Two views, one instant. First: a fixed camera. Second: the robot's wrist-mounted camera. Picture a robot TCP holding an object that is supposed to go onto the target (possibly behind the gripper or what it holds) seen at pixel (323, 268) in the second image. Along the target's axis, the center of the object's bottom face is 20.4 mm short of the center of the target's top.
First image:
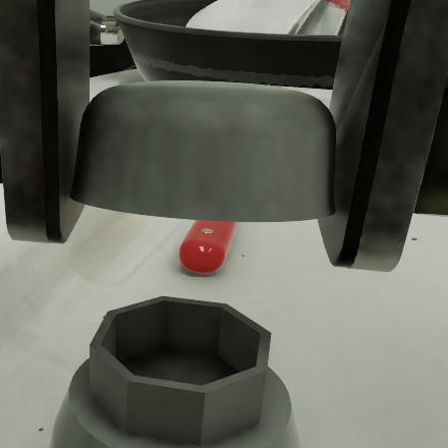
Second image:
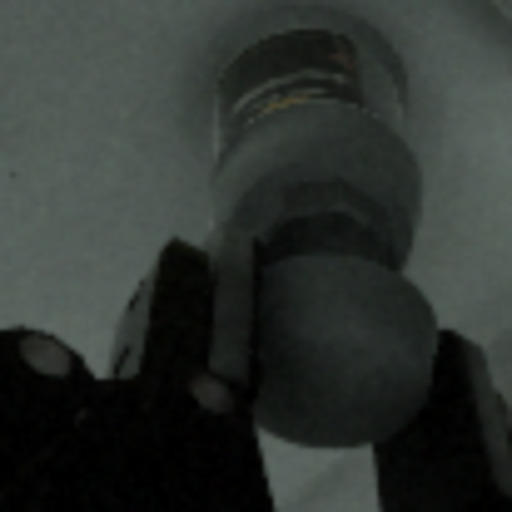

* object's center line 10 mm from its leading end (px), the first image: (206, 113)
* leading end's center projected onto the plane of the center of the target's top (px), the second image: (322, 259)
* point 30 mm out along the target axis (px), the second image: (336, 383)
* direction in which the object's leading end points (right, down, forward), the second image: [0.04, -0.70, 0.71]
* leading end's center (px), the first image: (198, 200)
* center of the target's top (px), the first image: (181, 338)

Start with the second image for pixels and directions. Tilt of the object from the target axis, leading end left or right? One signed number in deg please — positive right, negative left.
8

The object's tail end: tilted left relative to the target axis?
yes
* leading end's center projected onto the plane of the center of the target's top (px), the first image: (188, 345)
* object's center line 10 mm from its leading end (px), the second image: (326, 384)

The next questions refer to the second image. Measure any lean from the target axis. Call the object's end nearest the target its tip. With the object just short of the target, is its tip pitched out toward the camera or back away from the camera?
Out toward the camera

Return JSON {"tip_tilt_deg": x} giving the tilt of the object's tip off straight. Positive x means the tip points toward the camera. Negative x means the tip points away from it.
{"tip_tilt_deg": 10}

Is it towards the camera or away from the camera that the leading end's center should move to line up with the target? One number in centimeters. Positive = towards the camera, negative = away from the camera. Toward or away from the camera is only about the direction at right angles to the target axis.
-0.18

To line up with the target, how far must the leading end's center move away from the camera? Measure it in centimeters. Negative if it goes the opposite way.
0.18
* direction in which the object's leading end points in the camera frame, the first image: [-0.04, 0.96, 0.29]
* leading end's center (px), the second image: (331, 333)
